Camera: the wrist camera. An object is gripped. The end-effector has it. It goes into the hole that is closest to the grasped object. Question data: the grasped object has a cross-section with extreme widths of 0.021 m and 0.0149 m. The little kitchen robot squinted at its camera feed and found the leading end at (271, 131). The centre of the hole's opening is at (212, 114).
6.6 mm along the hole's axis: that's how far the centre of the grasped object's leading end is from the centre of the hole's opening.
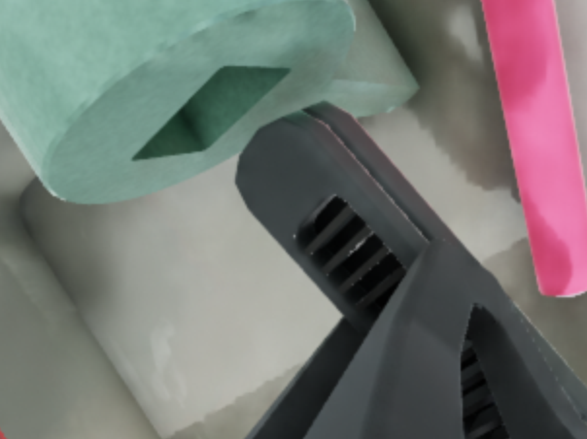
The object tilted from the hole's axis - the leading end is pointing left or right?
Left
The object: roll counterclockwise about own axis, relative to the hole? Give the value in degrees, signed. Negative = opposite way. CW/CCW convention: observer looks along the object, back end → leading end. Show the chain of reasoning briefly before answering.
Across its leading end, its midline runs from (253, 157) to (292, 103)
Matched to the hole, that would run from (249, 158) to (295, 102)
So it's rolled about 8° counterclockwise
Answer: 8
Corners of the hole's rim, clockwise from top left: (222, 65), (294, 68), (205, 150), (128, 161)
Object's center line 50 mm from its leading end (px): (457, 341)
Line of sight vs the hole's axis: 71°
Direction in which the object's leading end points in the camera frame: [-0.66, -0.75, -0.09]
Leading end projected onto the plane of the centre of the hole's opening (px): (251, 98)
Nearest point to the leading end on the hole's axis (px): (234, 147)
